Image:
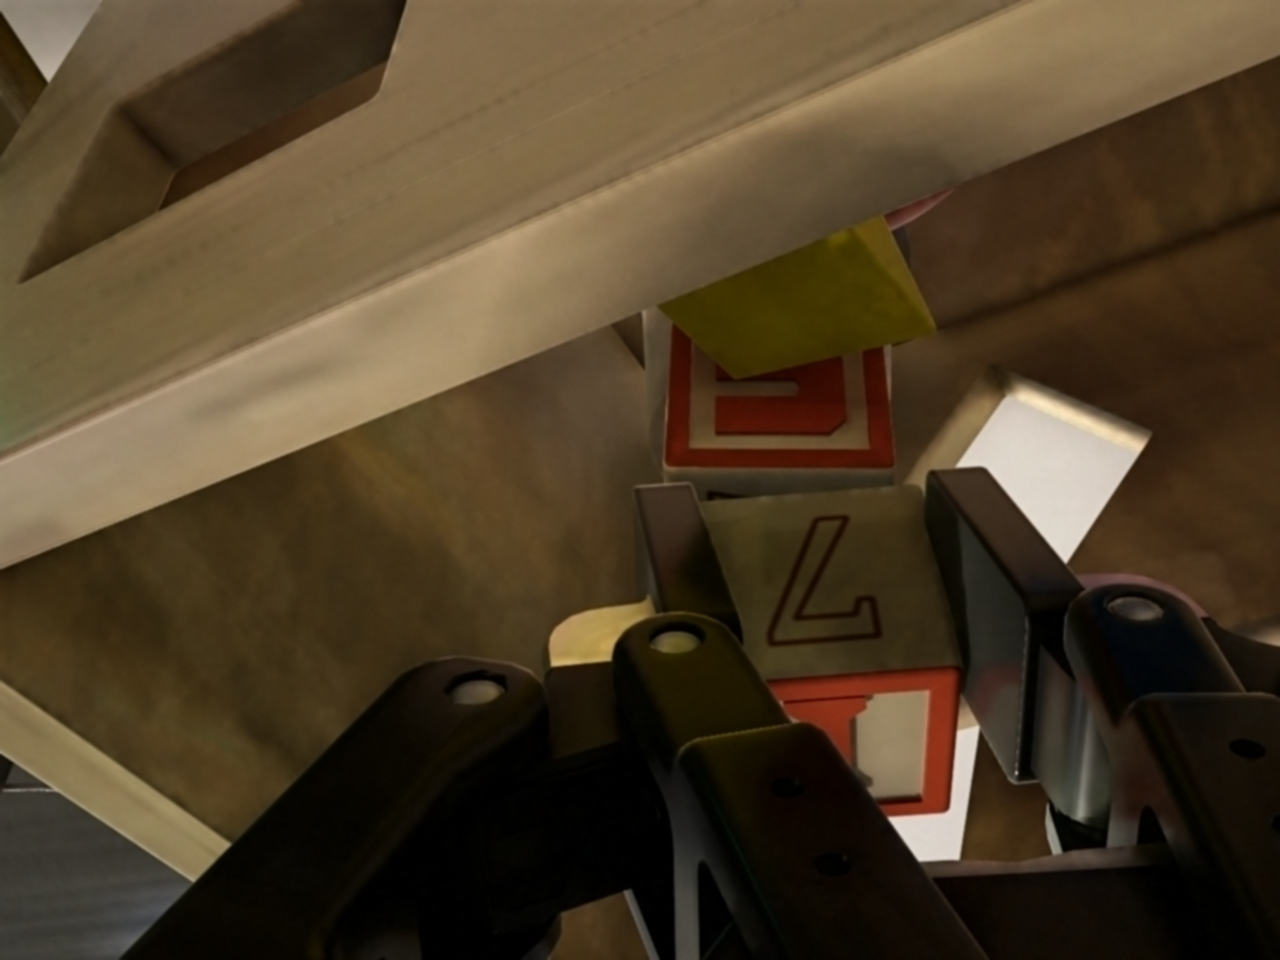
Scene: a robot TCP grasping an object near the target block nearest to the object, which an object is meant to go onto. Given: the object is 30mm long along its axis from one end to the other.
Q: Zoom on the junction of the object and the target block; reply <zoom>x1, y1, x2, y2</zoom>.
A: <zoom>610, 290, 1140, 820</zoom>
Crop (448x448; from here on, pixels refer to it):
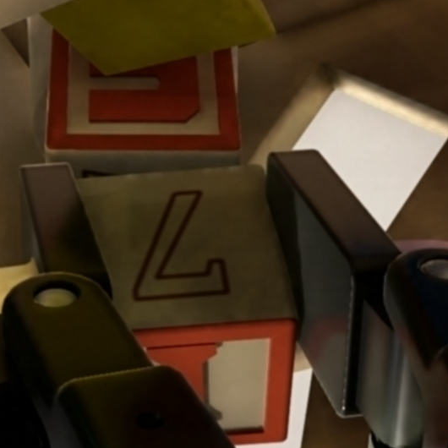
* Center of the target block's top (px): [141, 215]
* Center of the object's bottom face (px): [165, 235]
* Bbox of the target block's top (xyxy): [43, 147, 243, 276]
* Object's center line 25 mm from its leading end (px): [183, 363]
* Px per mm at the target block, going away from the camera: 4.2
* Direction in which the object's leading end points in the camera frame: [-0.02, -0.69, 0.72]
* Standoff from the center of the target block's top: 3 mm
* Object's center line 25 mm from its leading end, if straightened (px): [170, 366]
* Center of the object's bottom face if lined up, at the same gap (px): [141, 229]
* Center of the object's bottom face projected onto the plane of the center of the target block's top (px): [164, 221]
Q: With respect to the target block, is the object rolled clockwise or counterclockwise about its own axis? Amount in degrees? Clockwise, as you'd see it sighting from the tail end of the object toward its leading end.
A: Counterclockwise, 3°
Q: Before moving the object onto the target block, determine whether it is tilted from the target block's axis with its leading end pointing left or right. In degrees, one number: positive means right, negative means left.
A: -4
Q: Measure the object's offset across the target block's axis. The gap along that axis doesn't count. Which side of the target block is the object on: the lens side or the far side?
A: the far side
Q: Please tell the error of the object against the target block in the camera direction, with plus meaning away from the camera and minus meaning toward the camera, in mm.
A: +2 mm
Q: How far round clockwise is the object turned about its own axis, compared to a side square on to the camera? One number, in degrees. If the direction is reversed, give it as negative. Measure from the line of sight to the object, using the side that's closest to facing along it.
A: +4
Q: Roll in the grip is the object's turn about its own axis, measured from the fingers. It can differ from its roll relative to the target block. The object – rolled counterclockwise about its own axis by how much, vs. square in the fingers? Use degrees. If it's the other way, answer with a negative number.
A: +6
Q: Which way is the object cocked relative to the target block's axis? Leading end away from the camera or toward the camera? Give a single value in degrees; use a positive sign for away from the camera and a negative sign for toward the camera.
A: +1
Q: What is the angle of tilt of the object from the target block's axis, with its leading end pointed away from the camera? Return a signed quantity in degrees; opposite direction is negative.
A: +1
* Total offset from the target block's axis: 4 mm
